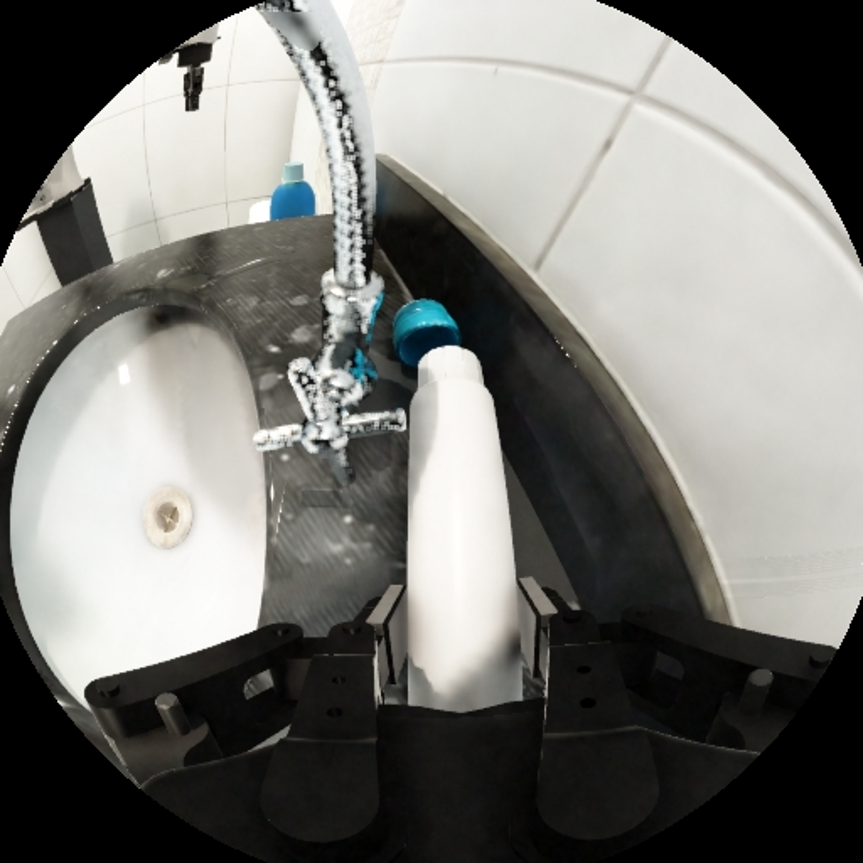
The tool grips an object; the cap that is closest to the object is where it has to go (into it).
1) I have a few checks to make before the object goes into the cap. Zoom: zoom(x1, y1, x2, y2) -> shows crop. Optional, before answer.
zoom(260, 150, 680, 570)
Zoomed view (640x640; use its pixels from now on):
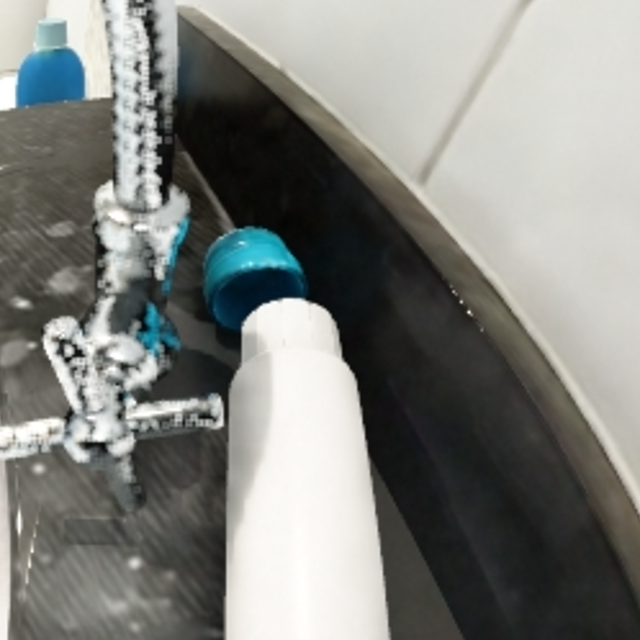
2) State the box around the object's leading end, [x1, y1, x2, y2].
[241, 298, 336, 364]
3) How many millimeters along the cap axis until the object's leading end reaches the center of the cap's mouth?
21.0 mm
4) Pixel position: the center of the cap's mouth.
[259, 301]
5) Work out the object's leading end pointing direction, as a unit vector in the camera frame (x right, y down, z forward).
[-0.02, -0.84, 0.55]
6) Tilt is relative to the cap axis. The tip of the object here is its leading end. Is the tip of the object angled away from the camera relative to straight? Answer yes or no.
yes
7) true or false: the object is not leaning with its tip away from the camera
false
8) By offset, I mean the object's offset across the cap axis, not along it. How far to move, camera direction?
2.9 mm away from the camera.
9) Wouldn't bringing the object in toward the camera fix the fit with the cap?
No
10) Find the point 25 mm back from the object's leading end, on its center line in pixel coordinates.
[293, 390]
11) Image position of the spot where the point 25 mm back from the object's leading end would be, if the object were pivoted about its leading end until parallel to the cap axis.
[309, 393]
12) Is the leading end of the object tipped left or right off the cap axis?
right
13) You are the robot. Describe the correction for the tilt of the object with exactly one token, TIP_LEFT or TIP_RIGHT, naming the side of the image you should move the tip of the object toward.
TIP_LEFT
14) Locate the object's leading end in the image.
[289, 333]
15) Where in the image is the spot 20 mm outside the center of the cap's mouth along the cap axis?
[272, 341]
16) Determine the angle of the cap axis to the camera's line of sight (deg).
49
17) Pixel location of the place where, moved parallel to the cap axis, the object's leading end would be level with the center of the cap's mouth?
[273, 291]
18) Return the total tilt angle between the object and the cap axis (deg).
14
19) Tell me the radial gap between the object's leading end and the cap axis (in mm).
7.1
